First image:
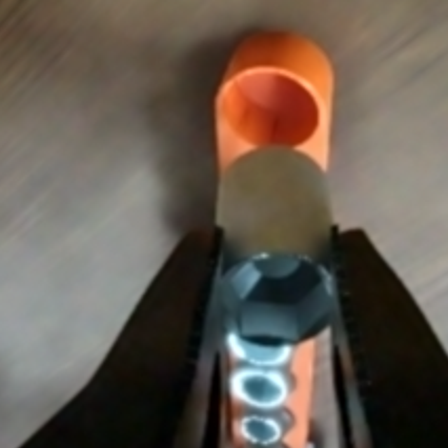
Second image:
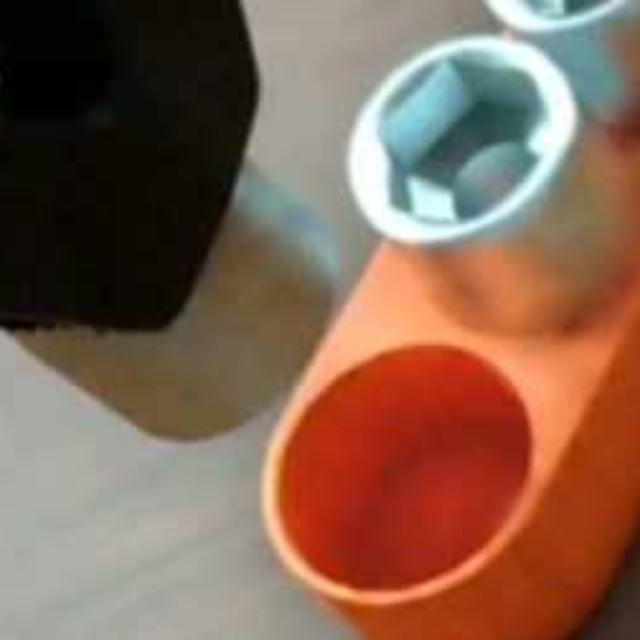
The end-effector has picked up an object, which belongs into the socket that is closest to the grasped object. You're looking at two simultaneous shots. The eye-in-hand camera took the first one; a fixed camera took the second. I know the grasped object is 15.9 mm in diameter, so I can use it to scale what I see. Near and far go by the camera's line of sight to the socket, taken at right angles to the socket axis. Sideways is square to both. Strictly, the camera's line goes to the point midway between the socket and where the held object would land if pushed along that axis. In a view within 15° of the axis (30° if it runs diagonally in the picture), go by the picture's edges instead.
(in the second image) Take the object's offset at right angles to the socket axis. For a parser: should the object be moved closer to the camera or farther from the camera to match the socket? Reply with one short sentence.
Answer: It should be moved closer to the camera.
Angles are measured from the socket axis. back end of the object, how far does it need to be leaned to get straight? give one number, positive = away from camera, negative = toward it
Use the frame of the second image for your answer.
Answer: -7°
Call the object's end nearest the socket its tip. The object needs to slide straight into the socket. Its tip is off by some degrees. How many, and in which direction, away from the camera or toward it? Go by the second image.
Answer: 7 degrees, toward the camera.
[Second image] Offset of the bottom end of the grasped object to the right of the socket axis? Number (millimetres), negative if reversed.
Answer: -1.9
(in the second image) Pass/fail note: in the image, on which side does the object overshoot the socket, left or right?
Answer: Left
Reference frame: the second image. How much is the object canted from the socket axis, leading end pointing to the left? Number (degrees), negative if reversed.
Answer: -9
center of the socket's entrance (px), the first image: [270, 111]
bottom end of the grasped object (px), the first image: [273, 188]
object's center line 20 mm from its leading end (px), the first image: [277, 298]
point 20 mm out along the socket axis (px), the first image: [247, 200]
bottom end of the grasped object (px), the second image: [227, 318]
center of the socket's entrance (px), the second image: [403, 467]
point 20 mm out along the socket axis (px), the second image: [263, 307]
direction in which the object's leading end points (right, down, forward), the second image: [0.52, 0.41, 0.74]
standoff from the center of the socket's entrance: 17.7 mm
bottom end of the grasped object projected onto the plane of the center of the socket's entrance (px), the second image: [352, 458]
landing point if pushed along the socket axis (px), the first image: [291, 111]
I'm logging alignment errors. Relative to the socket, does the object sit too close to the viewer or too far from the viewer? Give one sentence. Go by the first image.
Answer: It sits too close to the viewer.
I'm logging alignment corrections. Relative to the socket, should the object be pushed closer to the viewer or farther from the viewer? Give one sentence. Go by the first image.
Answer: It should be pushed farther from the viewer.
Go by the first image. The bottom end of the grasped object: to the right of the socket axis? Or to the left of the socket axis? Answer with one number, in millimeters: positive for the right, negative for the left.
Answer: 3.3
